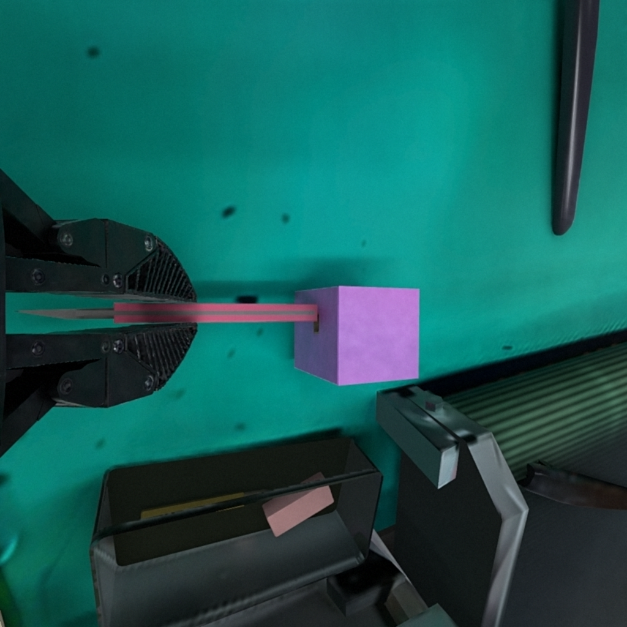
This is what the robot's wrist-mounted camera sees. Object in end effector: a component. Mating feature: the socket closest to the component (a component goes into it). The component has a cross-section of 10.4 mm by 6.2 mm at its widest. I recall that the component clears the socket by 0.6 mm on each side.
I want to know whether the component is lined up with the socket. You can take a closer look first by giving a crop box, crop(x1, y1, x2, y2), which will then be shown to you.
crop(230, 260, 330, 360)
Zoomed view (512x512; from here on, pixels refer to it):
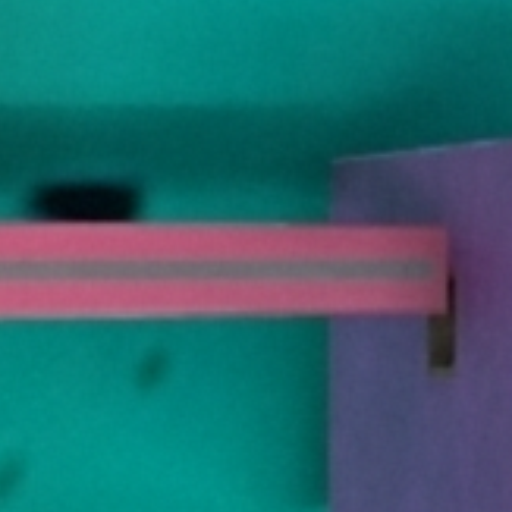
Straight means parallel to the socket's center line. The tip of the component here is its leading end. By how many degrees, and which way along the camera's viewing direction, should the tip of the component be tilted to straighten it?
3° away from the camera
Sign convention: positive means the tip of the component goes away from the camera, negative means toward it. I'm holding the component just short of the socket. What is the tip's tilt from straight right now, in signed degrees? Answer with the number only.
-3
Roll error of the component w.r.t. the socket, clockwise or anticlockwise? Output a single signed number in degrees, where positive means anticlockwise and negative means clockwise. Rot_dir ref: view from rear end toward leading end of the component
-1
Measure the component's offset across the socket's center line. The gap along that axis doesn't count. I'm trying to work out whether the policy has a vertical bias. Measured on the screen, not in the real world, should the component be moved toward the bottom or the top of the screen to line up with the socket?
Bottom
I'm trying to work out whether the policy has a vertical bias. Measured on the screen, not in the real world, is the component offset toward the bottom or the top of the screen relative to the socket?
Top
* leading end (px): [440, 268]
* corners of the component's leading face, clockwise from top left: [431, 225], [450, 225], [449, 313], [431, 311]
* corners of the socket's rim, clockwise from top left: [429, 273], [455, 274], [454, 371], [429, 367]
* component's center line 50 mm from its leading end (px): [20, 269]
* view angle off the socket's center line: 65 degrees
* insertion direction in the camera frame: [0.91, 0.00, 0.41]
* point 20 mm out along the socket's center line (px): [287, 323]
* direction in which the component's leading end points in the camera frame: [0.93, 0.00, 0.36]
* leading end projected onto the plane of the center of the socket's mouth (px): [450, 269]
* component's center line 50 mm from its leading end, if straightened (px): [25, 267]
